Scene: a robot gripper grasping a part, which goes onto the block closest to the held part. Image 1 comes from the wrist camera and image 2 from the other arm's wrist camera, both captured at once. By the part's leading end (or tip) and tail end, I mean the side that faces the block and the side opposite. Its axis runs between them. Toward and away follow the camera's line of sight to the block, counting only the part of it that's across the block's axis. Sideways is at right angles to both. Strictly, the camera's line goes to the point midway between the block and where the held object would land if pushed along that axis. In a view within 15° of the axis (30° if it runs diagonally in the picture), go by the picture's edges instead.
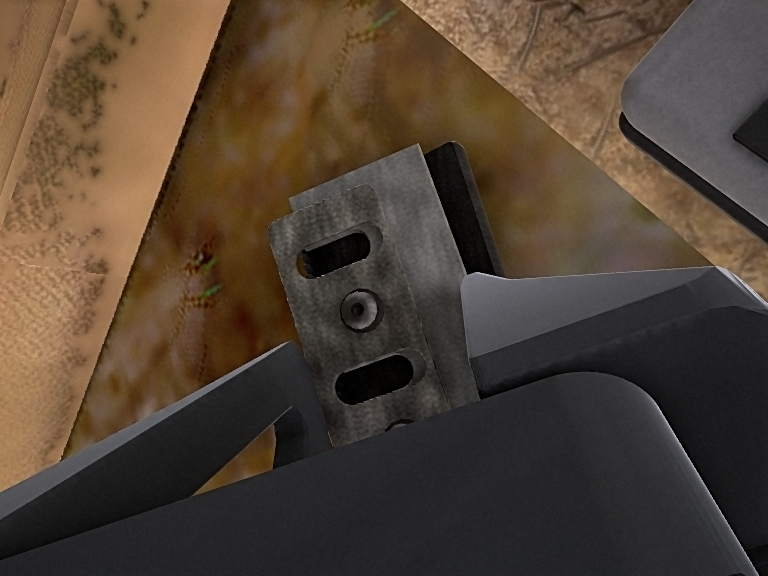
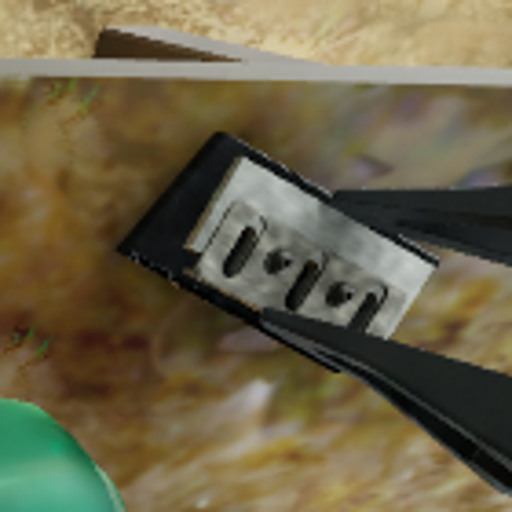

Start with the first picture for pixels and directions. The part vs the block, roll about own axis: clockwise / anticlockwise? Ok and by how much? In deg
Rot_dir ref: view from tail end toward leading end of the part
1° anticlockwise
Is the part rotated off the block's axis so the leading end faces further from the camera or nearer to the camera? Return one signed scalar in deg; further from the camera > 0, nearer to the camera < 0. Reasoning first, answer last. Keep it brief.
If it were straight, the part would be seen about 29° from end-on
It's seen about 12° from end-on
Its tail end leans 29 - 12 = 17° nearer to the camera, so its leading end points further from the camera
So: 17
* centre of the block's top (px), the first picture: [423, 369]
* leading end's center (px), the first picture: [405, 369]
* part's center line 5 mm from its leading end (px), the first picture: [400, 369]
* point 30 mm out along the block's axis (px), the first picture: [340, 371]
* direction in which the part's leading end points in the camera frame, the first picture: [0.25, 0.12, 0.96]
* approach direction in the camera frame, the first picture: [0.51, 0.10, 0.85]
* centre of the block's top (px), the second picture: [282, 258]
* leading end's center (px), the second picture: [301, 265]
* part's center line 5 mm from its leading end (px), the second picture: [316, 267]
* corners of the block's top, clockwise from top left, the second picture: [224, 133], [446, 257], [333, 369], [121, 259]
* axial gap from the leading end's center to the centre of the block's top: 8.4 mm
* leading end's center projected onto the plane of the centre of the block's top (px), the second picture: [283, 256]
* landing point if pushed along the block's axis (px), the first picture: [425, 368]
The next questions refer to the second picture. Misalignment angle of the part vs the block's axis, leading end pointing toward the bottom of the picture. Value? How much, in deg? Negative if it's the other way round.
16
